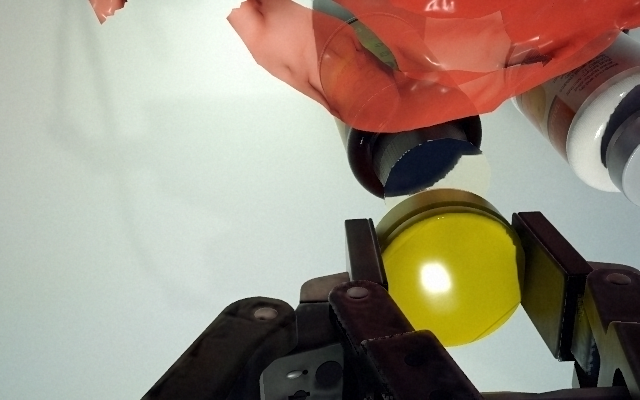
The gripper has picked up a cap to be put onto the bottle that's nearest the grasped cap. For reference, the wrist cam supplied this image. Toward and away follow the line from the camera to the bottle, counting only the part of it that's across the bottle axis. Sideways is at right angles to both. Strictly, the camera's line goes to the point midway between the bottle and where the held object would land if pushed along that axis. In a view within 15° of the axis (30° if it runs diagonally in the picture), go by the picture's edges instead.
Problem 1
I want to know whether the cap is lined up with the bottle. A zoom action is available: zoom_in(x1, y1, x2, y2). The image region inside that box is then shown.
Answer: zoom_in(260, 110, 550, 400)
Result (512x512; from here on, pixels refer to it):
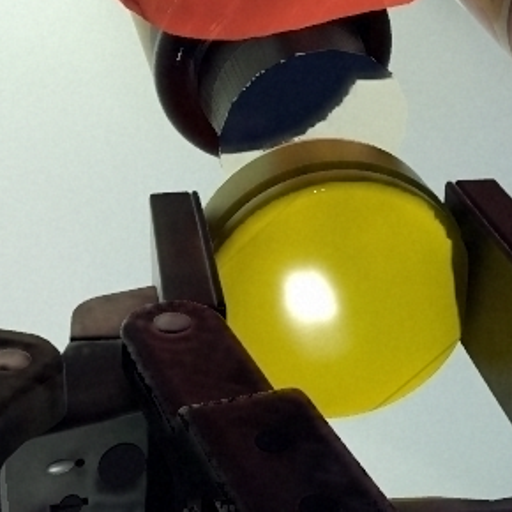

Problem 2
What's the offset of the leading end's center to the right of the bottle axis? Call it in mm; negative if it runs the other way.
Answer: -9

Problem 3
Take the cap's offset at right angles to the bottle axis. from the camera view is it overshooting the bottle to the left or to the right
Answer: to the left

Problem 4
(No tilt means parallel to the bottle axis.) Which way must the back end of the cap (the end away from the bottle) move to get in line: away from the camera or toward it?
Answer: Away from the camera

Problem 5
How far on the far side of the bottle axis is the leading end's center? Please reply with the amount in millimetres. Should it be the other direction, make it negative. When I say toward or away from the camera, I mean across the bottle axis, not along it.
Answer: -8

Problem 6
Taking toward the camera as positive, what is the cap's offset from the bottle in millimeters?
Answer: 8 mm

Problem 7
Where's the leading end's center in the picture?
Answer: (316, 257)

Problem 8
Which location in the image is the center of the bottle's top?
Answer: (313, 135)

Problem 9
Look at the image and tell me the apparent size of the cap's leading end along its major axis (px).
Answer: 260

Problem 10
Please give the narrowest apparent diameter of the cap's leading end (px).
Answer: 225

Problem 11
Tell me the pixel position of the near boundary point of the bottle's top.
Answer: (278, 62)

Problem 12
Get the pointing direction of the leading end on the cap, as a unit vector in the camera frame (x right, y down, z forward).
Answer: [-0.03, -0.38, 0.92]

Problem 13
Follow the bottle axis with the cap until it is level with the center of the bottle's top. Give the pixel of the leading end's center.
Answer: (253, 124)
